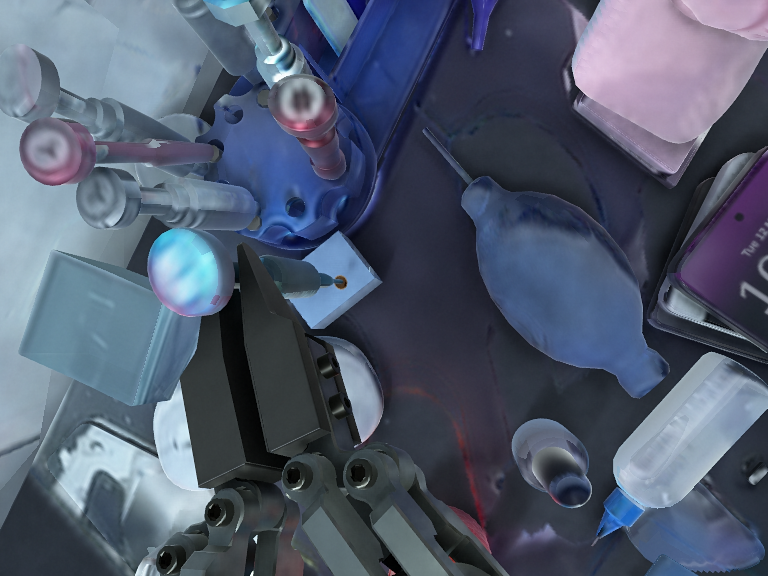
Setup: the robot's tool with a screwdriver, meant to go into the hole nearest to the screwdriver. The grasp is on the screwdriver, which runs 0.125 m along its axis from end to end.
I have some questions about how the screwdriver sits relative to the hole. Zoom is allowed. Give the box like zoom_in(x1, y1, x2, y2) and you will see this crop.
zoom_in(300, 250, 400, 350)
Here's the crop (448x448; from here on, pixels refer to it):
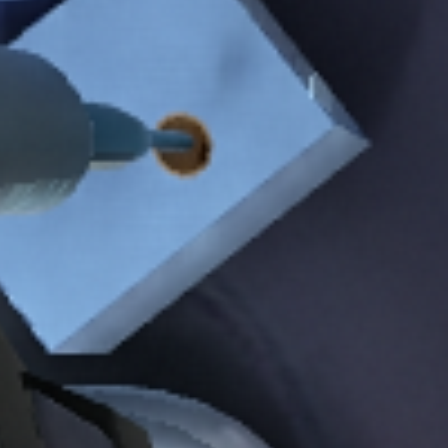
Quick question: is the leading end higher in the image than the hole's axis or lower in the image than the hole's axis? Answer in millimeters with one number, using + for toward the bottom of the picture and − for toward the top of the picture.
0
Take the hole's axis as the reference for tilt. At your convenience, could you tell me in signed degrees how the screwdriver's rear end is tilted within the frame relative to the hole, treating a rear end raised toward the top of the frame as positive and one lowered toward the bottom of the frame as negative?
-3°
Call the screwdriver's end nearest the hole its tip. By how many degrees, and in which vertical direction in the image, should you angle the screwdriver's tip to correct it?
3° down
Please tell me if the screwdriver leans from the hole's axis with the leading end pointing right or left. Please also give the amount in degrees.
5° right
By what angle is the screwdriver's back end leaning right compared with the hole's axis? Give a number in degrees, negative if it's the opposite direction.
-5
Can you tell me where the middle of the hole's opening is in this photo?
(182, 145)
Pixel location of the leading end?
(192, 142)
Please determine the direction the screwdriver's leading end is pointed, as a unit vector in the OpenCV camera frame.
[0.22, 0.01, 0.98]
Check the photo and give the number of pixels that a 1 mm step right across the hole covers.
10.0
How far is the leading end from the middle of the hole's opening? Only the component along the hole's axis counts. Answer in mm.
Can't tell exactly from nearly end-on: probably 0 to 11 mm. A side view would help.
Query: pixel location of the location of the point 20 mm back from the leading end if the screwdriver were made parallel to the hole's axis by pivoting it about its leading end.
(145, 124)
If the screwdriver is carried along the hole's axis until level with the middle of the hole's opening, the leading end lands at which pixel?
(203, 146)
